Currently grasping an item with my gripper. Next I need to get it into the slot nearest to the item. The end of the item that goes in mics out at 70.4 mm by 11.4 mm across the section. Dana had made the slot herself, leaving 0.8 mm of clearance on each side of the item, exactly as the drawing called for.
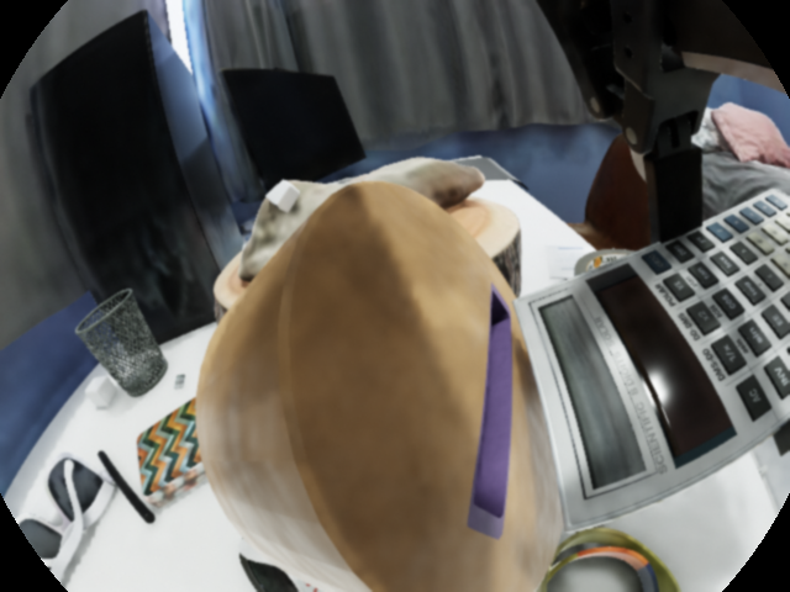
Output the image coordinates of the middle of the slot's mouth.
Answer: [500, 378]

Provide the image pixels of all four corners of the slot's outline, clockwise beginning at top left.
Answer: [491, 289], [510, 315], [502, 521], [471, 503]

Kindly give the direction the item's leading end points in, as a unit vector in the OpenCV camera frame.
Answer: [-0.87, 0.34, 0.36]

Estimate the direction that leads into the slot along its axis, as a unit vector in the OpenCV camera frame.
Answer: [-0.72, 0.43, 0.54]

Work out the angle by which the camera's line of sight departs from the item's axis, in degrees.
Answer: 89 deg

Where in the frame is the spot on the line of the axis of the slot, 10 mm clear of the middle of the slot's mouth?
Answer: [535, 365]

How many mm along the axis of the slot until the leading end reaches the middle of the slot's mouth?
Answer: 8 mm

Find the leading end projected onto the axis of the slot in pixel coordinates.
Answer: [526, 368]

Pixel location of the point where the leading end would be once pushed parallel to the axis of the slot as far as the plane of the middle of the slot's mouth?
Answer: [514, 408]

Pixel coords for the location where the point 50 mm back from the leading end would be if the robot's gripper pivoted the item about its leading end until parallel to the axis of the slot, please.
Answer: [714, 318]

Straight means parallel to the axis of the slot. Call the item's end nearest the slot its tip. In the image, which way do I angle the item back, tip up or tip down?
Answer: Tip down

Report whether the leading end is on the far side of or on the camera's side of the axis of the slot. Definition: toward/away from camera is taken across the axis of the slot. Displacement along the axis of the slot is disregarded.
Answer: far side

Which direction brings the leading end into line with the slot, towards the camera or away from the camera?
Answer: towards

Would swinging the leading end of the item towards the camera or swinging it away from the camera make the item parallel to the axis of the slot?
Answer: away

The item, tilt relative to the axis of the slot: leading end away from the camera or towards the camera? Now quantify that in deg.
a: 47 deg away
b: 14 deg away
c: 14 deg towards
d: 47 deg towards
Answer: c

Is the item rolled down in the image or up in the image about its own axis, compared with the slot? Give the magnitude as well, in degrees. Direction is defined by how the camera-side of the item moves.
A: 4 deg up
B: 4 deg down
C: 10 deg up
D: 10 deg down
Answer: D
